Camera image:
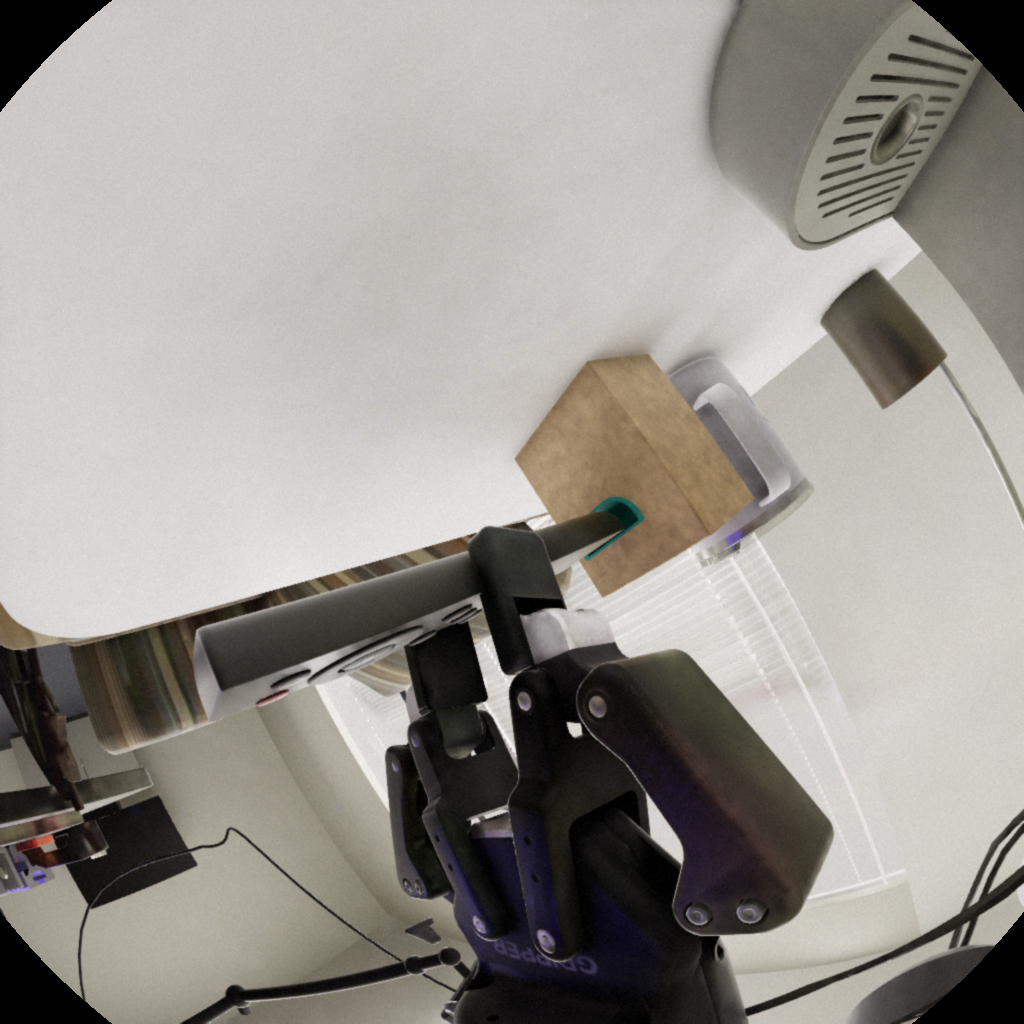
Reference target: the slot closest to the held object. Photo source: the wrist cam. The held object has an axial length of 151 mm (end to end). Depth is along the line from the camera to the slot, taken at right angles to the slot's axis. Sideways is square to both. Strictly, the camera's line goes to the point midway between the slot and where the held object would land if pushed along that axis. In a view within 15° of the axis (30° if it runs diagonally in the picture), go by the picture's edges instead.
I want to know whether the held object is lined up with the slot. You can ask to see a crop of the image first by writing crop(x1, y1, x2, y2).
crop(190, 430, 690, 930)
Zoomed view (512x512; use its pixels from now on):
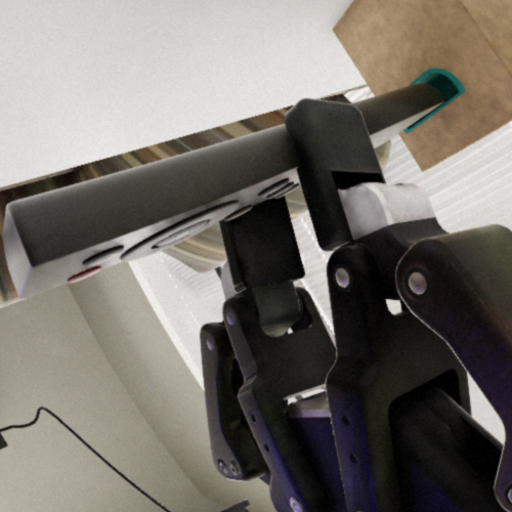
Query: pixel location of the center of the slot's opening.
(423, 98)
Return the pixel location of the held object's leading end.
(403, 110)
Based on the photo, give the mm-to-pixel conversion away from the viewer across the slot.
1.6
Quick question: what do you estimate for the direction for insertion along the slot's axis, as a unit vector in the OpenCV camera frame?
[0.76, -0.32, 0.57]
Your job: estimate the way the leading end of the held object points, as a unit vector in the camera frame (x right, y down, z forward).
[0.60, -0.14, 0.79]
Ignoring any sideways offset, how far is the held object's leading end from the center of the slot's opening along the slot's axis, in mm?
12.6 mm
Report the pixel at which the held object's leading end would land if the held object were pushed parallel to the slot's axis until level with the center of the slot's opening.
(422, 99)
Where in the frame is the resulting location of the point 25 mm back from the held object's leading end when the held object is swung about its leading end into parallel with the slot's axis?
(359, 133)
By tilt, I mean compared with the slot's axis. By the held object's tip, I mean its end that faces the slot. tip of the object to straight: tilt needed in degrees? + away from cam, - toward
-18°
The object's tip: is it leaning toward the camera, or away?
away
